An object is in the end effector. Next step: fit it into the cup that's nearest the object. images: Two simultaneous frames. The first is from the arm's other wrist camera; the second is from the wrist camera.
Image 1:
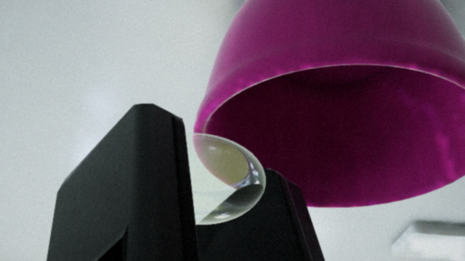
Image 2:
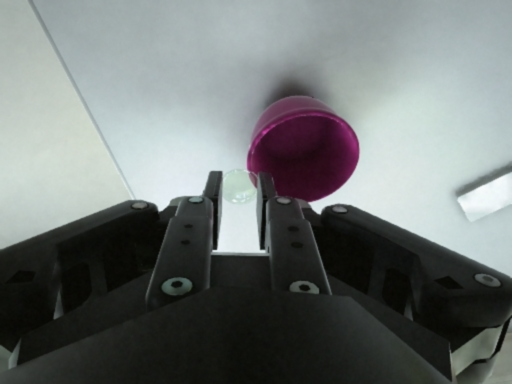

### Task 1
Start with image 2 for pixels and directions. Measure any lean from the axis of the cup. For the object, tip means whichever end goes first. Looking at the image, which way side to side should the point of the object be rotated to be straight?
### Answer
Left
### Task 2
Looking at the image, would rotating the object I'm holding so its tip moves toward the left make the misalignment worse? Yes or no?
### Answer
No
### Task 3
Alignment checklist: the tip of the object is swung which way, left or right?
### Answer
right
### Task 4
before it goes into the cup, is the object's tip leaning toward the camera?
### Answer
no
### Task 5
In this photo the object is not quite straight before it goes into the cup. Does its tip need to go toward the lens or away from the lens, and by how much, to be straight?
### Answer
Toward the lens, 6.0°
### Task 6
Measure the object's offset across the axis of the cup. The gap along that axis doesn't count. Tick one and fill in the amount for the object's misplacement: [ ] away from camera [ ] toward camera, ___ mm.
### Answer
Toward camera, 8 mm
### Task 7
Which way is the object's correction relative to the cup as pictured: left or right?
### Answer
Right
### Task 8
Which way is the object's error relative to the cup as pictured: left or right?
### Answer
Left
